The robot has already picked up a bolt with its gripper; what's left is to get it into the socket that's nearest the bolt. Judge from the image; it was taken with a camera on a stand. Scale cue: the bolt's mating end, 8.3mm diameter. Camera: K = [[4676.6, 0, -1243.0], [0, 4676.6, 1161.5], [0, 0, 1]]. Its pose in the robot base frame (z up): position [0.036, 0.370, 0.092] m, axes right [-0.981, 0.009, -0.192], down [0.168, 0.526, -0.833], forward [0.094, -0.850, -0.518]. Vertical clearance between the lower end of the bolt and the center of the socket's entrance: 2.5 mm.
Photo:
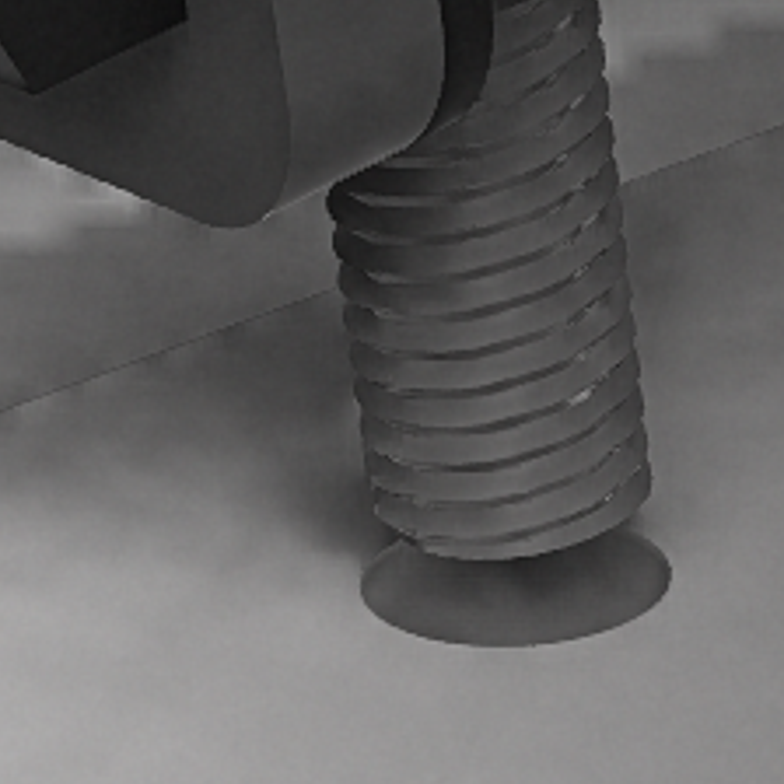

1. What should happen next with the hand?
Swing the bolt's top 6° to the right and 3° away from the viewer, pivoting on its bottom. Then guide it straight in.
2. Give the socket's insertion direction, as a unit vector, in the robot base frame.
[0.00, 0.00, -1.00]
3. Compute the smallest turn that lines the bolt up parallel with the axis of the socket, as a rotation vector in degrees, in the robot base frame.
[1, -7, 0]
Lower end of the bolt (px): (510, 496)
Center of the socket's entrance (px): (514, 575)
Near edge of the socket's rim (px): (514, 642)
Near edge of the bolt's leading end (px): (511, 563)
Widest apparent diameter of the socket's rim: 304 px
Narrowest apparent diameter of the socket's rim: 129 px
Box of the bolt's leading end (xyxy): [373, 429, 651, 564]
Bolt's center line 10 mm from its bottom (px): (472, 208)
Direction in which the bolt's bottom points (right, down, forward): [0.31, 0.80, 0.52]
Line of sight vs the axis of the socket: 63°
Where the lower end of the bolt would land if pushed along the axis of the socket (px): (510, 569)
